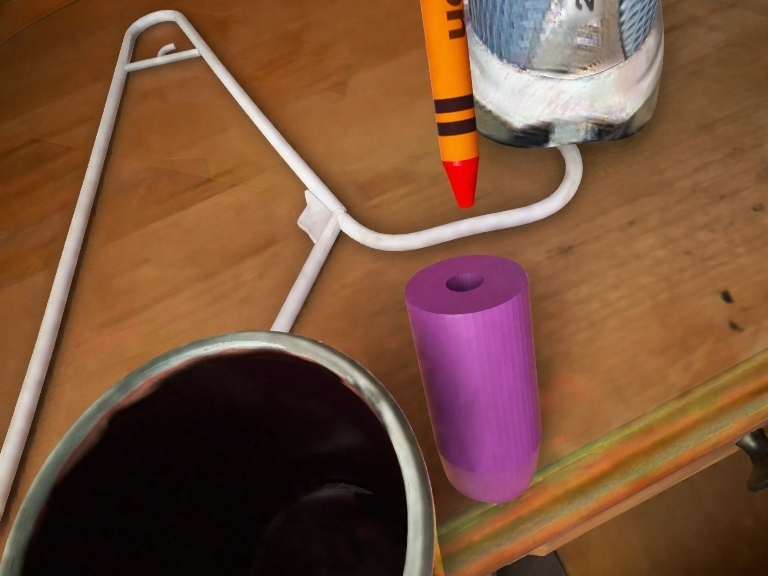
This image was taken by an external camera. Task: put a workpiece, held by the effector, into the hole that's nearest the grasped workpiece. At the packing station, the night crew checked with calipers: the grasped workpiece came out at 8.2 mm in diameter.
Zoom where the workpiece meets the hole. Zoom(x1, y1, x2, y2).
zoom(330, 20, 660, 350)
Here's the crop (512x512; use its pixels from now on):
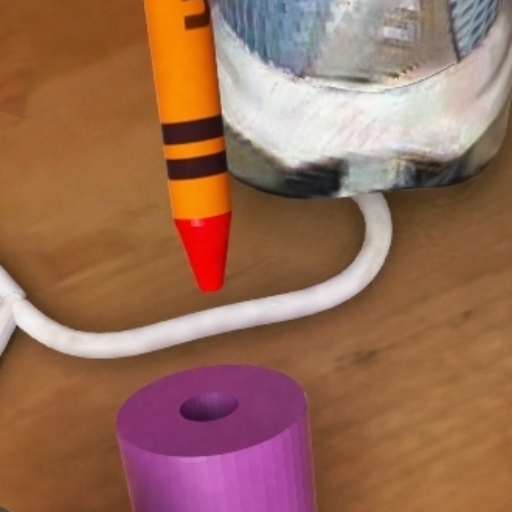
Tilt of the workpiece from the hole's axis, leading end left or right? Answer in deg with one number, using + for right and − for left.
-1
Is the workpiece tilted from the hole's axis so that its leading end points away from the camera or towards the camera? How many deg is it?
5 degrees towards
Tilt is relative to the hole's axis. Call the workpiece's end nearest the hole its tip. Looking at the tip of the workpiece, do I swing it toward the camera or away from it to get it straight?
Away
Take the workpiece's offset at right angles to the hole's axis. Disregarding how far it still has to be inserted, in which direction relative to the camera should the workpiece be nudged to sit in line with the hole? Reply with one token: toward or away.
toward
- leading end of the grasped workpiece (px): [211, 290]
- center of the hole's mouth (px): [208, 406]
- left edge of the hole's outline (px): [179, 410]
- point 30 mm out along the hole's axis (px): [179, 214]
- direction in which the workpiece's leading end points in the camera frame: [0.17, 0.91, 0.38]
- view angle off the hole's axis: 62 degrees
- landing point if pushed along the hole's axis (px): [226, 399]
